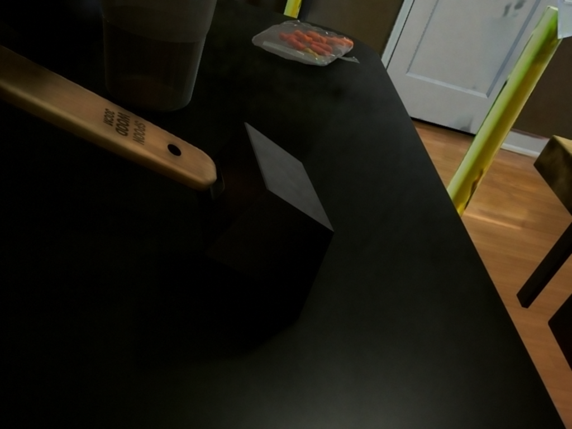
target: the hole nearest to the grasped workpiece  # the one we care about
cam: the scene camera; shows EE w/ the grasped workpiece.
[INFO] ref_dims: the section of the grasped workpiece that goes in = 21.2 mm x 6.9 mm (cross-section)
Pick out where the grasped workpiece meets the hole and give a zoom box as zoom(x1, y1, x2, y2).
zoom(10, 0, 280, 270)
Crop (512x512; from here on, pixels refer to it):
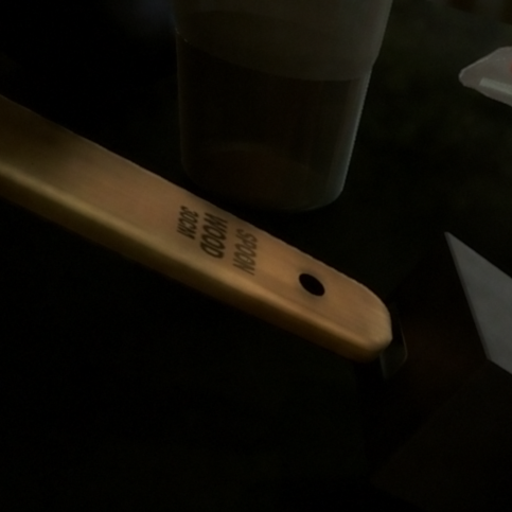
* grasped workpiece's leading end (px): x=385, y=337
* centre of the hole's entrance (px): x=389, y=340
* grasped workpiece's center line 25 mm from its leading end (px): x=283, y=285
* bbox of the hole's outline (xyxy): [374, 302, 406, 381]
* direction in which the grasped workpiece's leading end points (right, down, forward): [0.74, 0.38, 0.56]
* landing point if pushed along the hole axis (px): x=389, y=339
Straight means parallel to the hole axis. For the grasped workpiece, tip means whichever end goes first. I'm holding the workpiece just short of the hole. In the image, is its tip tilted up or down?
Up
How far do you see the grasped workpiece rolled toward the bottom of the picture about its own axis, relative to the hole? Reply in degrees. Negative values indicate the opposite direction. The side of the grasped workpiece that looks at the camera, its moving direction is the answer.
+8.1
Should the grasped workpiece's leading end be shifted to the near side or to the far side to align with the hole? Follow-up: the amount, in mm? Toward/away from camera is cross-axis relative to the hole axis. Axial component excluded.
0.2 mm to the near side
